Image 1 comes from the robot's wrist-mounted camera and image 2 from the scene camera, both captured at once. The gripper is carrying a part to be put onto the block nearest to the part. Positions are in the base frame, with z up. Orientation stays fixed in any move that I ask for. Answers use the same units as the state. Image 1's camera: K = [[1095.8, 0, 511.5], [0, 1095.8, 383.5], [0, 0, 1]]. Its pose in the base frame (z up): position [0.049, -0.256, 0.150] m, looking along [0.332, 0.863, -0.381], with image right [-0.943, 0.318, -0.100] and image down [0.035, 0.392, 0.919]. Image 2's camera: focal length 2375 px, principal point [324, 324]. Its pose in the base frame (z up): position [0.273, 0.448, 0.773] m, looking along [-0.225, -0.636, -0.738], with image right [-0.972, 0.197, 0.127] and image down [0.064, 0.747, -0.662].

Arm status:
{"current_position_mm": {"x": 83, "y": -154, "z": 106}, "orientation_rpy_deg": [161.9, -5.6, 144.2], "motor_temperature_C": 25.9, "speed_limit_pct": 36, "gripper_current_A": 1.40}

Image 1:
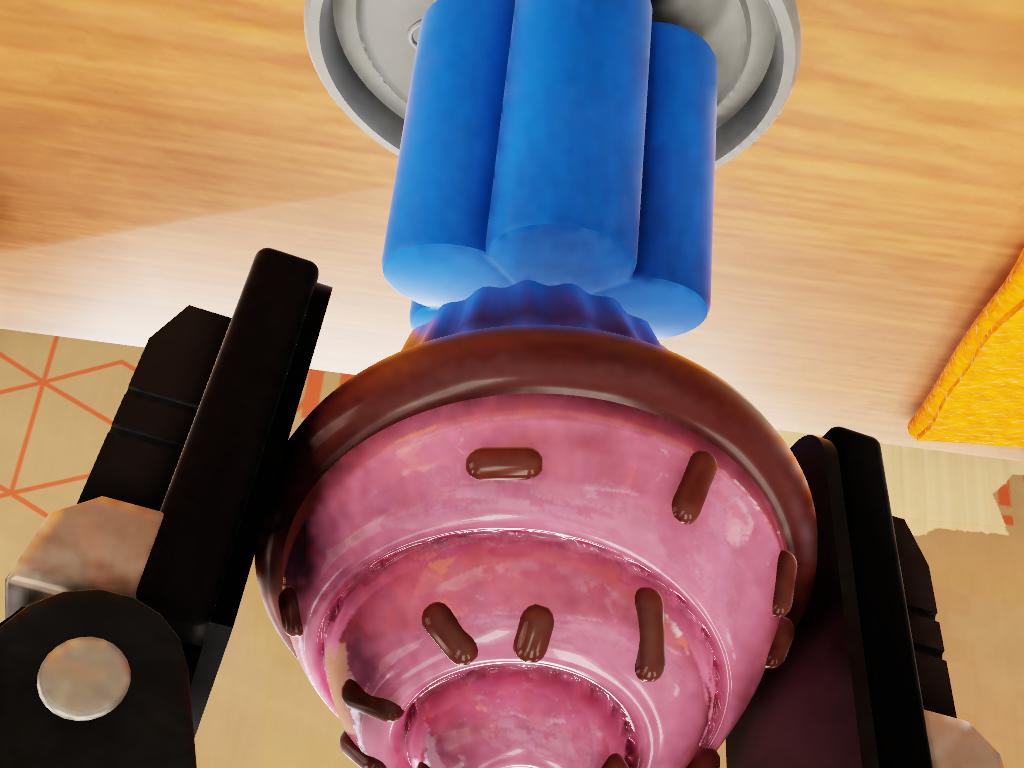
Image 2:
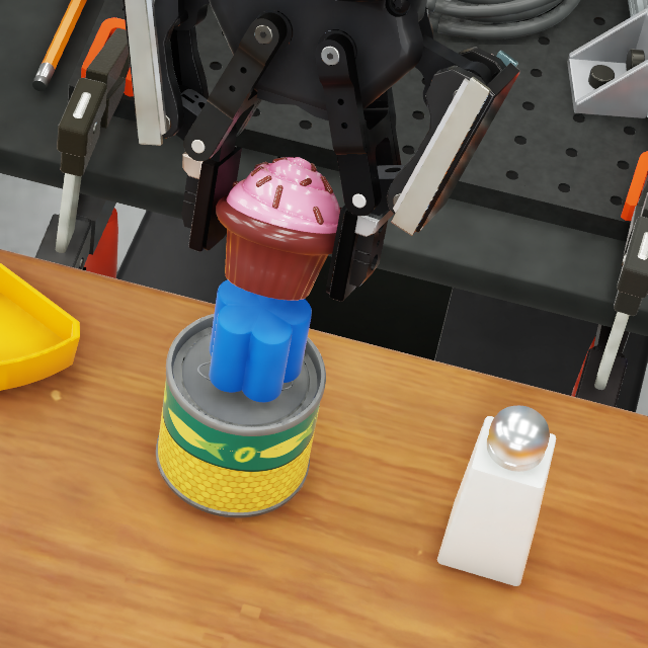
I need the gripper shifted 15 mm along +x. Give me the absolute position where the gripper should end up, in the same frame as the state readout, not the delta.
{"x": 98, "y": -154, "z": 106}
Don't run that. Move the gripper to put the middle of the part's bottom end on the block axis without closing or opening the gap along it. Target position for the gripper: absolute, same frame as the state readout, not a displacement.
{"x": 83, "y": -154, "z": 106}
